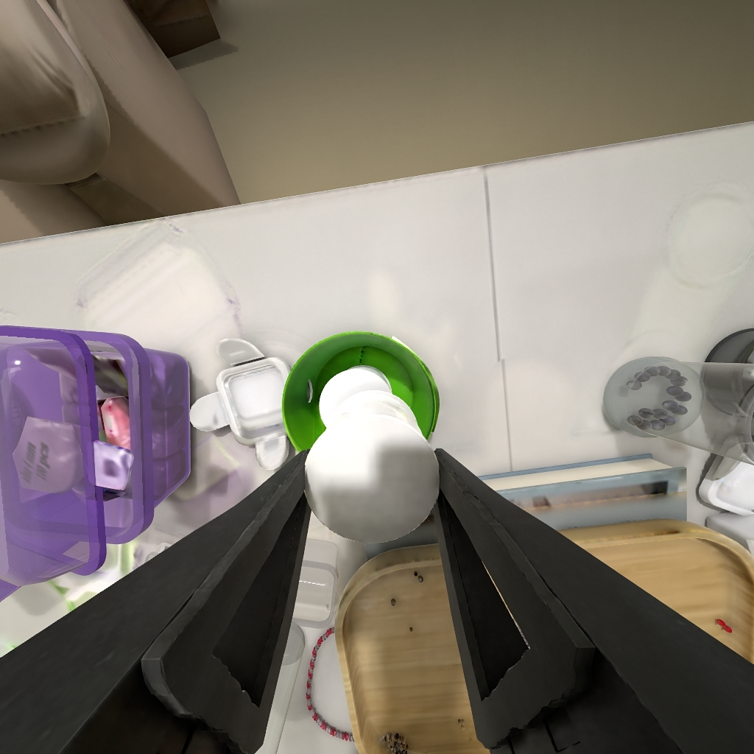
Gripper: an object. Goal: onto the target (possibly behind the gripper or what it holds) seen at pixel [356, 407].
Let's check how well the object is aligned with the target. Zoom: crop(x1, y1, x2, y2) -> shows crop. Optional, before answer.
crop(290, 330, 490, 530)
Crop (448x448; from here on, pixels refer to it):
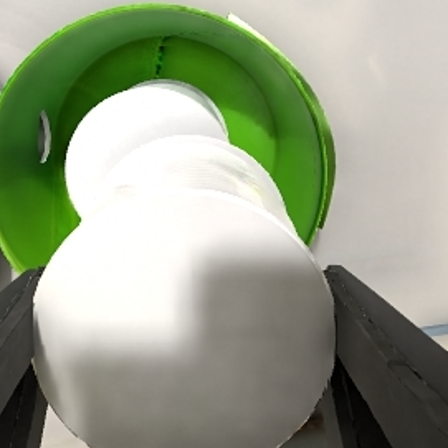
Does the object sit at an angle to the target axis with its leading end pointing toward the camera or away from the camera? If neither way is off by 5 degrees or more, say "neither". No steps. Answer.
neither
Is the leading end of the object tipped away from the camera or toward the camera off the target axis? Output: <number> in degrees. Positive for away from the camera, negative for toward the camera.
-1
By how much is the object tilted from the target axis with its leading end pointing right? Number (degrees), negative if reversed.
-1
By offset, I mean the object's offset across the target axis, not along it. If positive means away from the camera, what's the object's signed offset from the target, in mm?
+6.4 mm
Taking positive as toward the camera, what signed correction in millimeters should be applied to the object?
+6.4 mm
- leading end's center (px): [188, 231]
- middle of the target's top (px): [149, 172]
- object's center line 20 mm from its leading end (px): [186, 267]
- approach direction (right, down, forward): [0.02, -0.10, 0.99]
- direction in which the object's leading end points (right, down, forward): [0.00, -0.13, 0.99]
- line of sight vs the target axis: 15 degrees
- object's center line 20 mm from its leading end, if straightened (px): [185, 265]
